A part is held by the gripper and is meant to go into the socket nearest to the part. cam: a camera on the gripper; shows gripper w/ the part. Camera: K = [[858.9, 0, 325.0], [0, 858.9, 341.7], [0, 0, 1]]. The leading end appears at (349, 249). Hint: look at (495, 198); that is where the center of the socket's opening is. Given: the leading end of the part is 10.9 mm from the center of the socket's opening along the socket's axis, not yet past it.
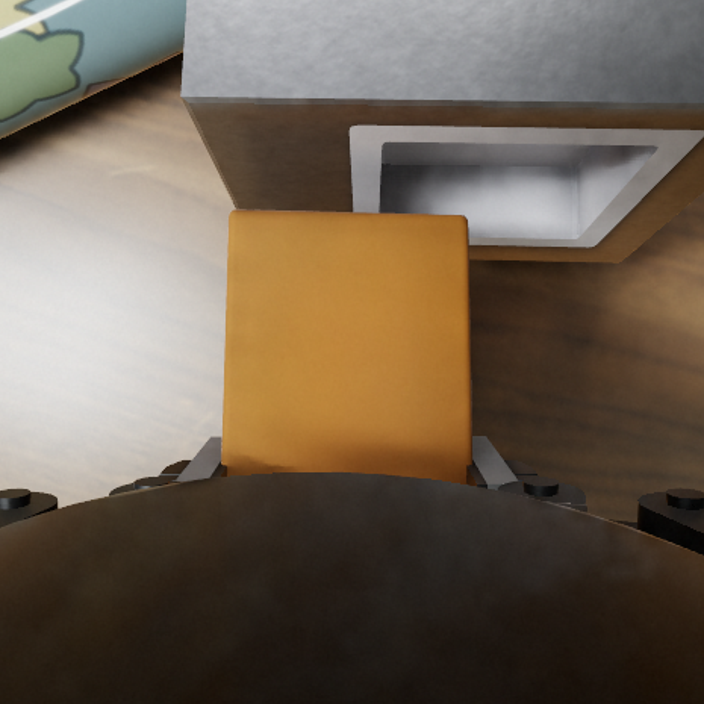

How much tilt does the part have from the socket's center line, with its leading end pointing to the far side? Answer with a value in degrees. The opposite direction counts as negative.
1

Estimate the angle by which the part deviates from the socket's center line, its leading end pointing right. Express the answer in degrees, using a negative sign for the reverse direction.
0
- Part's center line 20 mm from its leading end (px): (346, 347)
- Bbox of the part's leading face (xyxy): [227, 205, 469, 283]
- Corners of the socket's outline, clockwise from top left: (382, 141), (660, 145), (577, 239), (377, 235)
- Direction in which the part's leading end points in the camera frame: [0.04, -0.99, 0.16]
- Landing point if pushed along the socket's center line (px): (351, 197)
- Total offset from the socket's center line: 29 mm
